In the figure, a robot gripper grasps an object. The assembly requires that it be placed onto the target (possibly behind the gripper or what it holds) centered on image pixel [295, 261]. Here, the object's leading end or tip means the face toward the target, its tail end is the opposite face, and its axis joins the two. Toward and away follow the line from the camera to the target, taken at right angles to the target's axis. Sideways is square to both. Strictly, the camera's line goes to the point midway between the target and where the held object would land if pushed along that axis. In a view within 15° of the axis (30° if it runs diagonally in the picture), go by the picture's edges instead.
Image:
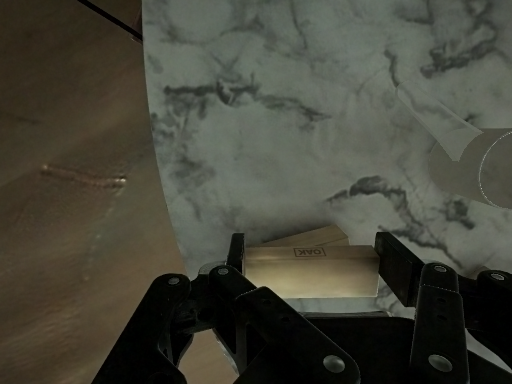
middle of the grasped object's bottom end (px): (306, 264)
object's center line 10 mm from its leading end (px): (309, 274)
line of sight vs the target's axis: 28°
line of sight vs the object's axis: 33°
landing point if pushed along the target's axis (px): (301, 253)
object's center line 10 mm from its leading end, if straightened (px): (310, 273)
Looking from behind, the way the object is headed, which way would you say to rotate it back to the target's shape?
Counterclockwise.
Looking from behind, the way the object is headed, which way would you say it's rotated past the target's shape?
Clockwise.
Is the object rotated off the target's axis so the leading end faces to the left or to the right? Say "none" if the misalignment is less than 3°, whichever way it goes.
right
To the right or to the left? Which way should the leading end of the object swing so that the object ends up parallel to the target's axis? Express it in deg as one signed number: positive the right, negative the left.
-5
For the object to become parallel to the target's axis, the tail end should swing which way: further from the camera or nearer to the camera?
nearer
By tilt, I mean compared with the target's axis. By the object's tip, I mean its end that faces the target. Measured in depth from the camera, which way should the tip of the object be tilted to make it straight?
Away from the camera
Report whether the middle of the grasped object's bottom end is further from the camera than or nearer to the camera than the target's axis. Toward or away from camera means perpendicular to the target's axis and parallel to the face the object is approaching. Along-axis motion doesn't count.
nearer
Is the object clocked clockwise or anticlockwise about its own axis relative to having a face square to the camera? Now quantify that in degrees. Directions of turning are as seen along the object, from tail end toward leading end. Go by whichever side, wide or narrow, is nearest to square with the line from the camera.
clockwise, 17°
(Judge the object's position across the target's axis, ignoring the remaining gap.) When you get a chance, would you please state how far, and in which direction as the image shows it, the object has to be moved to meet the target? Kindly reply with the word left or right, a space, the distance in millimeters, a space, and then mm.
left 5 mm
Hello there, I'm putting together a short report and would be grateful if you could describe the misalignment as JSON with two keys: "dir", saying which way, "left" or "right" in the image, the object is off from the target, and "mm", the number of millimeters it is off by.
{"dir": "right", "mm": 5}
